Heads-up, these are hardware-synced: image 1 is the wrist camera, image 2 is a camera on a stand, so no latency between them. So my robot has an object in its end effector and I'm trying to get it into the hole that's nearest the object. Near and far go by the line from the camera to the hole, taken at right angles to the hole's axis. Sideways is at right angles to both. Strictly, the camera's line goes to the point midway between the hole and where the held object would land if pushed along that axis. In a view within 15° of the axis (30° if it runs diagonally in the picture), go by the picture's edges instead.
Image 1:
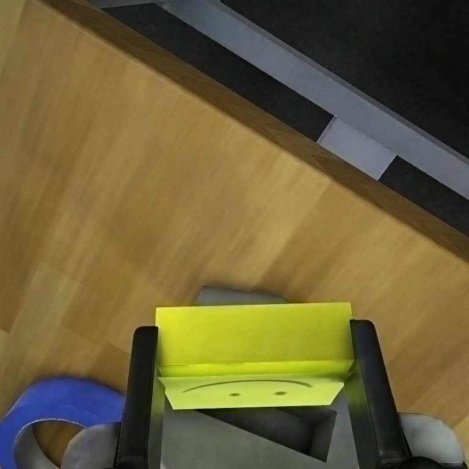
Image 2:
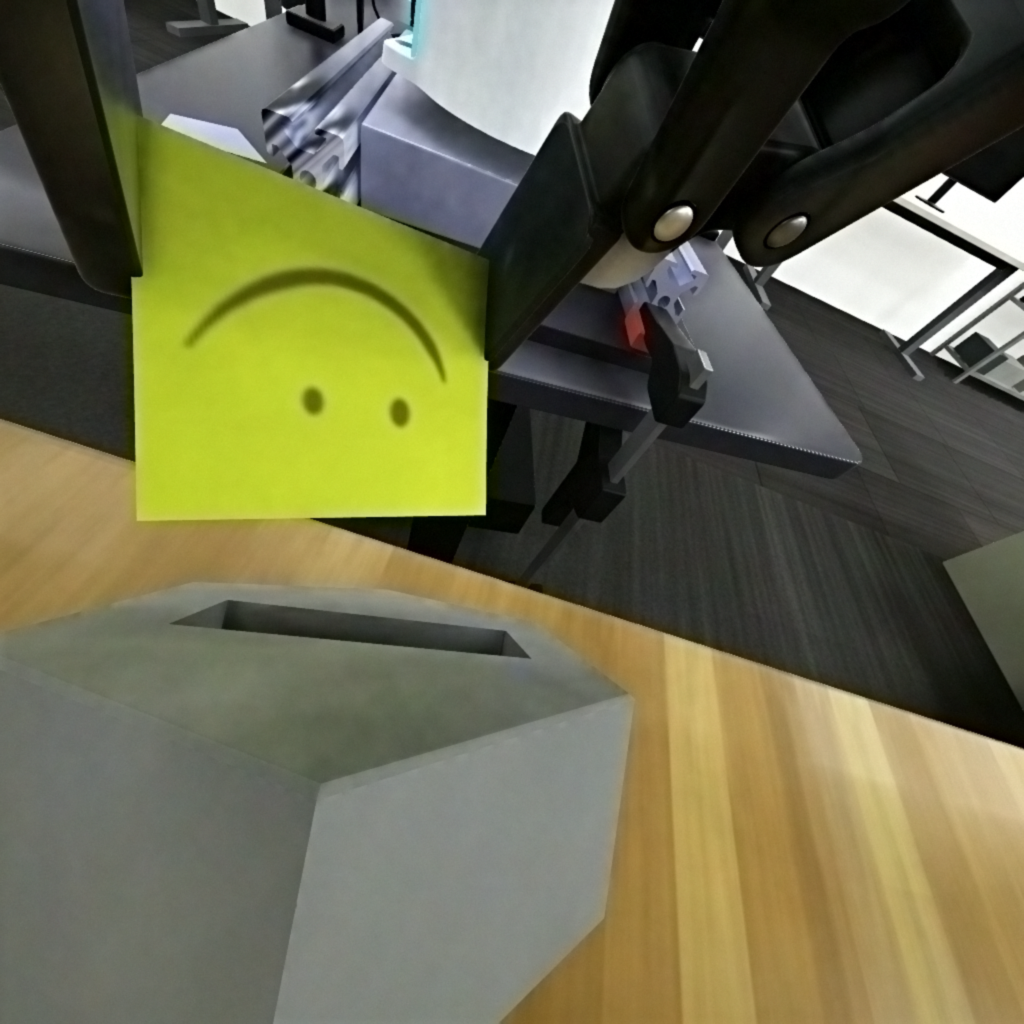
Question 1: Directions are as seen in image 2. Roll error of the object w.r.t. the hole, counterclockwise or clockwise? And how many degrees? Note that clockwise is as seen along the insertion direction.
Counterclockwise, 21°
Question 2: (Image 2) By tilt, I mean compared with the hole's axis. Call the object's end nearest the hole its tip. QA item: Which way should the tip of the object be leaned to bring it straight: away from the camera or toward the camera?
The tip should be leaned 2° toward the camera.
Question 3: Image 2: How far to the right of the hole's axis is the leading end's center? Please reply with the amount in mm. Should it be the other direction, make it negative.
-9
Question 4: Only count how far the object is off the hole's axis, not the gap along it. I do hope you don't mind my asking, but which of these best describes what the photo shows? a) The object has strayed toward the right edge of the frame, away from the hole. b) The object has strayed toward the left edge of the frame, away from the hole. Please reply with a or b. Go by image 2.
b
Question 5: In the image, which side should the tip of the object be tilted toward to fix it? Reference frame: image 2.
Left
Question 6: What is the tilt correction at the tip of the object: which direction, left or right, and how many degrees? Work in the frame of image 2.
Left, 11°
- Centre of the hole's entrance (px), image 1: [262, 409]
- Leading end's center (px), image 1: [250, 382]
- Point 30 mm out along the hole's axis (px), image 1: [284, 389]
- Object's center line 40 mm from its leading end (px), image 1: [253, 344]
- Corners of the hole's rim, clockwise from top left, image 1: [203, 358], [337, 411], [325, 462], [184, 406]
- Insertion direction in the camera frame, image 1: [-0.18, 0.49, 0.85]
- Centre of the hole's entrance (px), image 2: [374, 628]
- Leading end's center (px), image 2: [340, 515]
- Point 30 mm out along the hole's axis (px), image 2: [404, 466]
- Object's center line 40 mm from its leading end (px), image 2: [339, 292]
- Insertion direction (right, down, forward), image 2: [-0.17, 0.98, -0.08]
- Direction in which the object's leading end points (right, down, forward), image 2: [-0.01, 1.00, 0.02]
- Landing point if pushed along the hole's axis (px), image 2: [319, 620]
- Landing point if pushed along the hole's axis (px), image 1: [240, 395]
